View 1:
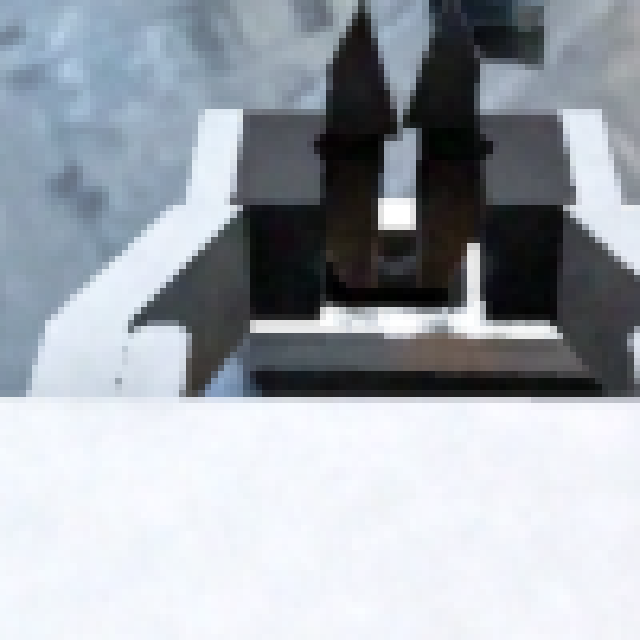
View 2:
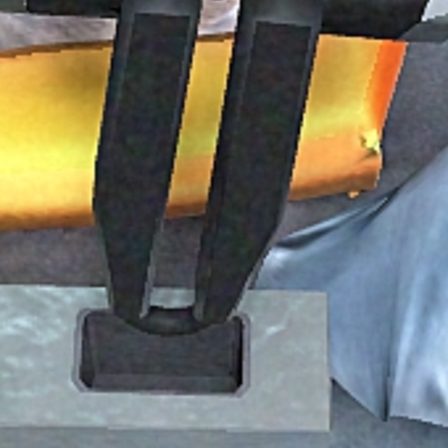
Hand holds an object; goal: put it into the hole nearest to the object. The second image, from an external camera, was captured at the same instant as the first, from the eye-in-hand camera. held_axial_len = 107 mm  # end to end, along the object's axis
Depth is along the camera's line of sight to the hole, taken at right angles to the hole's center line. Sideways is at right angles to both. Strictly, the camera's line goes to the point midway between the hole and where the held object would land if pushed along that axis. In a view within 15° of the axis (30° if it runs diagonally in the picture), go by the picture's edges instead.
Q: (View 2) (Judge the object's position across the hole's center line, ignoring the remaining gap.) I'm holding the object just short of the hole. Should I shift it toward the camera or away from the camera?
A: I should shift it toward the camera.

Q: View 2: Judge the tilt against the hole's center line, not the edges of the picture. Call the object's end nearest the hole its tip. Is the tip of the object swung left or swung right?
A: It's swung left.
